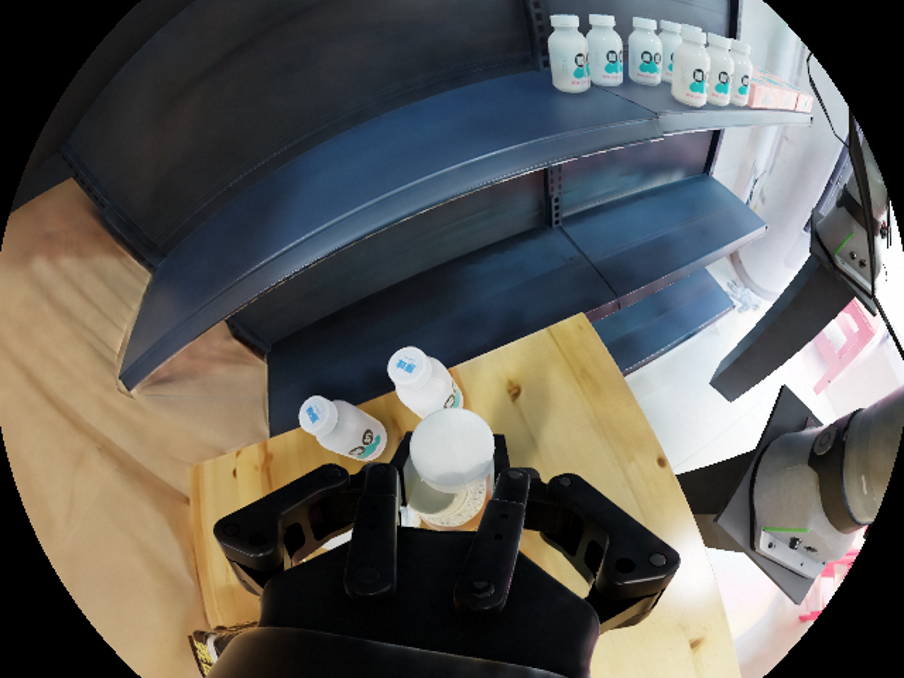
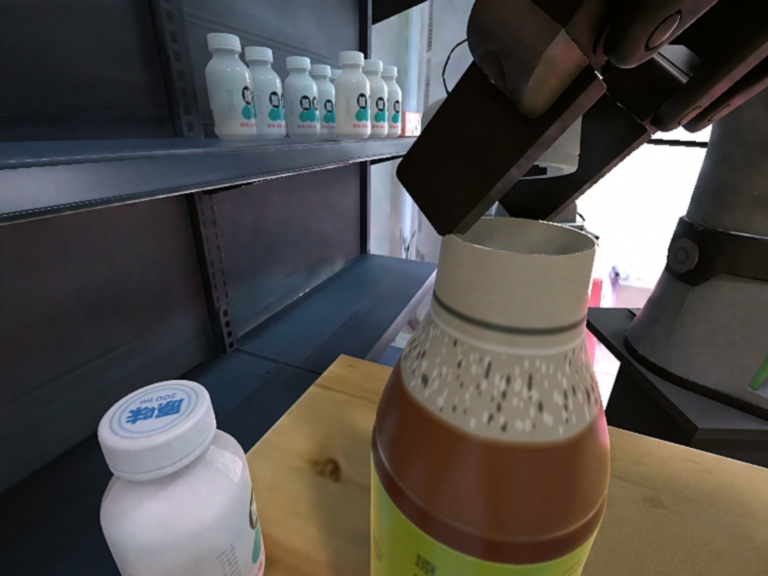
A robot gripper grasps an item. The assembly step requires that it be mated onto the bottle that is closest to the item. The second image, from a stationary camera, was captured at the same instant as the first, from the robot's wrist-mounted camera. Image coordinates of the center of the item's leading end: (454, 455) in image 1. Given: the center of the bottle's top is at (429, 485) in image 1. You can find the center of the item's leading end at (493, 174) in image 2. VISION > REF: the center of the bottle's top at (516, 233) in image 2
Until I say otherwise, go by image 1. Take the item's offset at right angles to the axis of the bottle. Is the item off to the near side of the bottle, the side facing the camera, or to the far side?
near

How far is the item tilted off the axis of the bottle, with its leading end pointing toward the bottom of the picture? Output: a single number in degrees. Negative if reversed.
12

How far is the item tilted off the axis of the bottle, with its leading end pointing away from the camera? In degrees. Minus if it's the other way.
5

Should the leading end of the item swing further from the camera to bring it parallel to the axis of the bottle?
no
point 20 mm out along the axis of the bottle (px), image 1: (416, 483)
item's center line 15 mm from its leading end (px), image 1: (451, 445)
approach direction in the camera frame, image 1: [0.24, 0.48, 0.84]
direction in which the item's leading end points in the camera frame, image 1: [0.08, 0.63, 0.77]
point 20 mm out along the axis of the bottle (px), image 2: (533, 134)
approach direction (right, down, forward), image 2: [-0.02, 0.91, 0.41]
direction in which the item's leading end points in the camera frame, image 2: [0.00, 0.98, 0.19]
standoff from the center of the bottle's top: 10.1 mm
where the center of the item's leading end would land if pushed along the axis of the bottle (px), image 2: (488, 212)
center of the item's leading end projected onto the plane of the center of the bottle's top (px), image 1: (458, 458)

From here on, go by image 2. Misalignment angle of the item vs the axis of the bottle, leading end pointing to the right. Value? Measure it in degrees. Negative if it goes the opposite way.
5

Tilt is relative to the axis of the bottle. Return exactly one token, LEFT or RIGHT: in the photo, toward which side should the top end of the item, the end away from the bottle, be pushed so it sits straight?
RIGHT
